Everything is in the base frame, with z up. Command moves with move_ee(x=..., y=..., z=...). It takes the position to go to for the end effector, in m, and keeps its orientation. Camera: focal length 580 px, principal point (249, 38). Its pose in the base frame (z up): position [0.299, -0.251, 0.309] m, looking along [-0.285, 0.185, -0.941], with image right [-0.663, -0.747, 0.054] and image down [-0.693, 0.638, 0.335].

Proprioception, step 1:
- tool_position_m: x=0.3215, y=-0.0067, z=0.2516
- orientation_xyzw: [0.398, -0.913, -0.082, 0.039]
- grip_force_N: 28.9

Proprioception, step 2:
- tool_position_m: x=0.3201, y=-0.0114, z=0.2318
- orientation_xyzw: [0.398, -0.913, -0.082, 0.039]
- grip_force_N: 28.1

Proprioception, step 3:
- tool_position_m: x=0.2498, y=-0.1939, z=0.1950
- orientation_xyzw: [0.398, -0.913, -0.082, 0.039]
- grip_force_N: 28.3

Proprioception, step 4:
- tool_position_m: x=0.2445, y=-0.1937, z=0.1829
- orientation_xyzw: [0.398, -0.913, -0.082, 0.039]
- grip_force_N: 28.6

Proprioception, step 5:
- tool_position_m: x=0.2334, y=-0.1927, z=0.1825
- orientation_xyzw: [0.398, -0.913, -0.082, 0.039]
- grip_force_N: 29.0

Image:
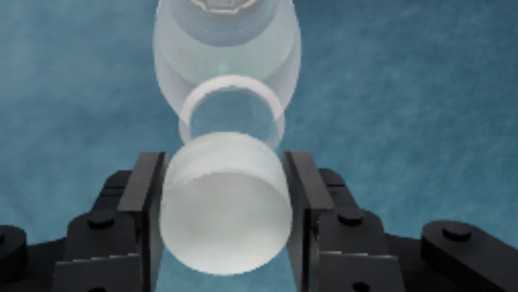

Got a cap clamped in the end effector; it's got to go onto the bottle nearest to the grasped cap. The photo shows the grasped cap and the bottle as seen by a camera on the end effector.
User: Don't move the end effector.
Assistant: move_ee(x=0.2334, y=-0.1927, z=0.1825)

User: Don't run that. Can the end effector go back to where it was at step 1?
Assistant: move_ee(x=0.3215, y=-0.0067, z=0.2516)

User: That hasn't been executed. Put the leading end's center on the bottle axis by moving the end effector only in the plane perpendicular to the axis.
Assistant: move_ee(x=0.2345, y=-0.1970, z=0.1825)

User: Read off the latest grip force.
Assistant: 29.0 N
